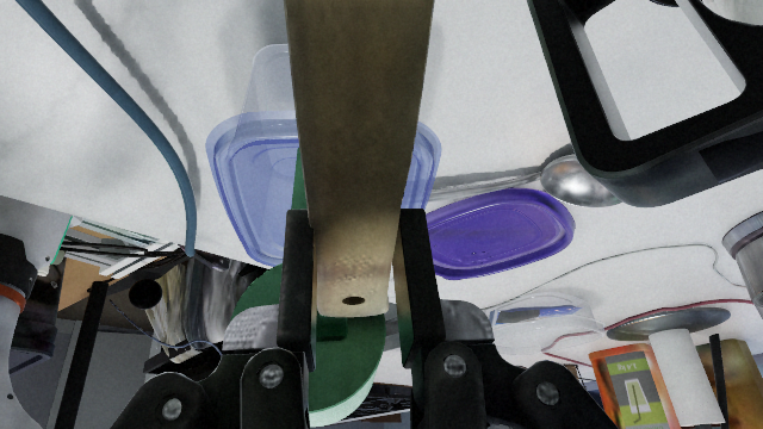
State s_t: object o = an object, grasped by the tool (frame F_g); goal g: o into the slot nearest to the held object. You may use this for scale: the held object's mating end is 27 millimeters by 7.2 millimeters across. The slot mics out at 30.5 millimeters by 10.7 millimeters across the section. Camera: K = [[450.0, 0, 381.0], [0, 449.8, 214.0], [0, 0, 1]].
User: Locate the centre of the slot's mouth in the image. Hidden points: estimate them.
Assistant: (308, 328)
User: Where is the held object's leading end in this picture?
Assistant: (353, 310)
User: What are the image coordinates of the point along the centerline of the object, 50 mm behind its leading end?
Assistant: (355, 251)
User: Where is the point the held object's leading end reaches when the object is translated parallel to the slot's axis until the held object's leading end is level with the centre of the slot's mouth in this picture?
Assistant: (353, 312)
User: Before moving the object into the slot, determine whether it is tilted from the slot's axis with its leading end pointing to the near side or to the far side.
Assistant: Near side
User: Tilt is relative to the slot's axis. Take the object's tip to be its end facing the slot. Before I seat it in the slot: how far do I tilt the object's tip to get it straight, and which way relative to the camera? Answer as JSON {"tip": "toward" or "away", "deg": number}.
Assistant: {"tip": "away", "deg": 2.6}
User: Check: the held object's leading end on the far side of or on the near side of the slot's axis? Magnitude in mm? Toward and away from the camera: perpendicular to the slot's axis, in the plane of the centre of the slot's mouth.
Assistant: Far side, 4.2 mm
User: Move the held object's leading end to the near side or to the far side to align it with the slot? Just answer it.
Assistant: Near side
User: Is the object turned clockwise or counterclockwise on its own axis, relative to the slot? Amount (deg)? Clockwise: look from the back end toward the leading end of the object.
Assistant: Clockwise, 0.3°
